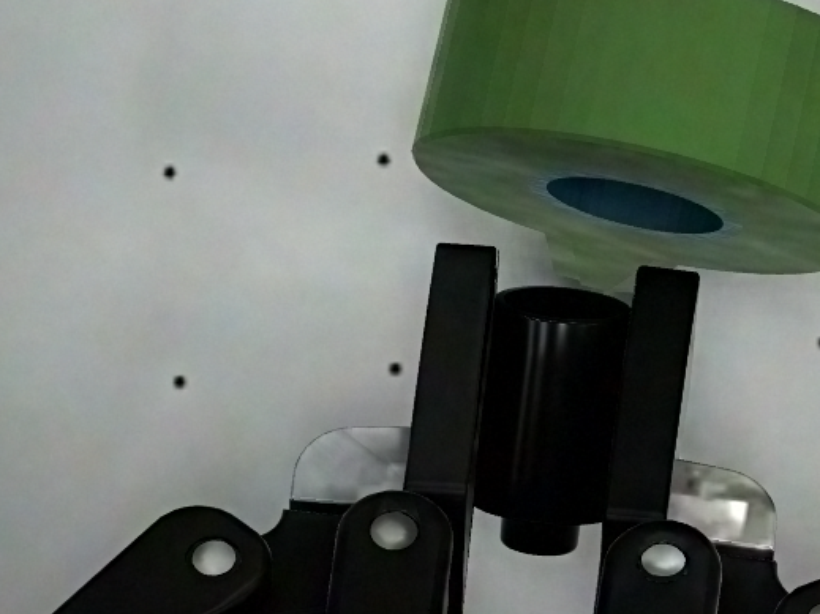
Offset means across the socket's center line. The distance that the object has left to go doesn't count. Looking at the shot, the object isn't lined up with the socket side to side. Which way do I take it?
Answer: Right
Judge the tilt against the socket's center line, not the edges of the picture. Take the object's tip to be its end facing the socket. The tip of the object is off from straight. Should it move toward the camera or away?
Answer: away
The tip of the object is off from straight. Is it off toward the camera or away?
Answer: toward
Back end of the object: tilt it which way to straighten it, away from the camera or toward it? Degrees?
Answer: Toward the camera, 26°
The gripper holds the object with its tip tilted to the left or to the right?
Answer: The tip is tilted to the left.
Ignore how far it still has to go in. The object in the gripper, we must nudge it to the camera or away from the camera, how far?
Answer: Away from the camera, 1.3 mm.
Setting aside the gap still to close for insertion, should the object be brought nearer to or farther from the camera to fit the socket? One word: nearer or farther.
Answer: farther
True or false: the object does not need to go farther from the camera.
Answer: False
